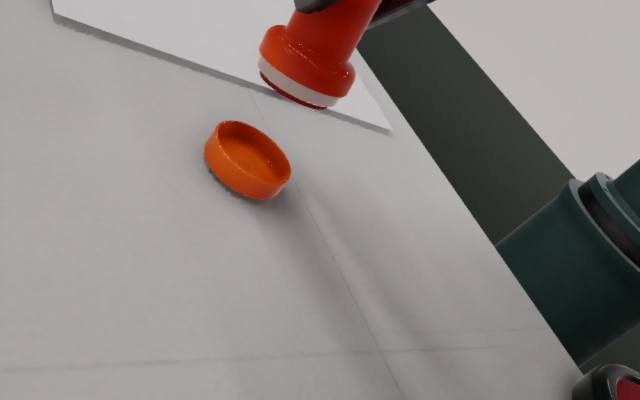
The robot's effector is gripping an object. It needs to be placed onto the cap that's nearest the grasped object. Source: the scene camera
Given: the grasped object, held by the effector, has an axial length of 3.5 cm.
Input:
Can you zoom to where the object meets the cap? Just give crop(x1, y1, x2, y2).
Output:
crop(140, 0, 400, 260)
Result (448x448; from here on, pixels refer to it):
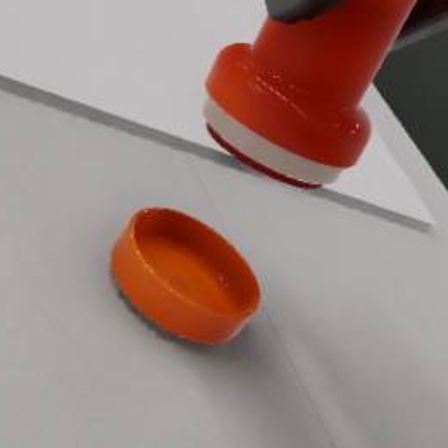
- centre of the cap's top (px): (197, 260)
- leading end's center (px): (265, 152)
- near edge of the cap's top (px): (173, 292)
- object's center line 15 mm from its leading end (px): (311, 64)
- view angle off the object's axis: 74°
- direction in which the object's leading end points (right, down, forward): [-0.47, 0.78, 0.41]
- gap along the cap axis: 22.6 mm
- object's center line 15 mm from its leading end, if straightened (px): (323, 75)
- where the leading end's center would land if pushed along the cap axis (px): (187, 256)
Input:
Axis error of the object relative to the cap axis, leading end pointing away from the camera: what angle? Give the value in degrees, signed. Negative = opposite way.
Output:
-5
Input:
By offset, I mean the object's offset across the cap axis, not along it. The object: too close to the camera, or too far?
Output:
Too close
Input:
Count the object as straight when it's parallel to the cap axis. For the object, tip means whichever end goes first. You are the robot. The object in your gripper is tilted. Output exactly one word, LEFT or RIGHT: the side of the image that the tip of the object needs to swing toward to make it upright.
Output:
LEFT
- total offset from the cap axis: 2.1 mm
